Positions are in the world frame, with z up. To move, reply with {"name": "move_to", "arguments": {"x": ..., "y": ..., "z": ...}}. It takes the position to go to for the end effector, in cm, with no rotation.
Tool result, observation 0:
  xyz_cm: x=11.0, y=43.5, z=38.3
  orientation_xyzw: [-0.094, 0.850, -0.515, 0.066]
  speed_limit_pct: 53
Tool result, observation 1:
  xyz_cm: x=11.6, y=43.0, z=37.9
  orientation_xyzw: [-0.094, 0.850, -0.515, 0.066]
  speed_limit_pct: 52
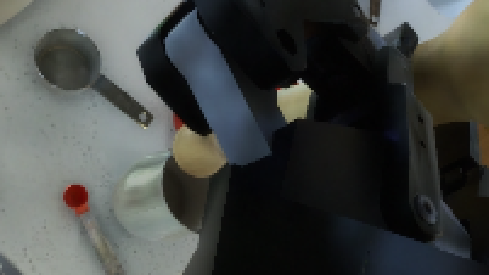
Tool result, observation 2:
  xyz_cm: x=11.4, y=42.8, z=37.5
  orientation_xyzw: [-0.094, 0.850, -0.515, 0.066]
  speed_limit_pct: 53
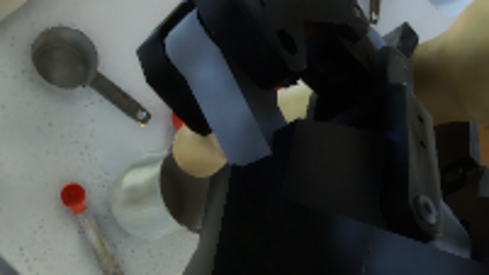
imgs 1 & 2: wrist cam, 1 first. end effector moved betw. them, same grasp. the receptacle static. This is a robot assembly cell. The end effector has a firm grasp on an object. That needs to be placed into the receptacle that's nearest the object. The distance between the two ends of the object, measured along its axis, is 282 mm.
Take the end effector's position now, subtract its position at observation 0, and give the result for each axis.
x=0.4, y=-0.7, z=-0.8
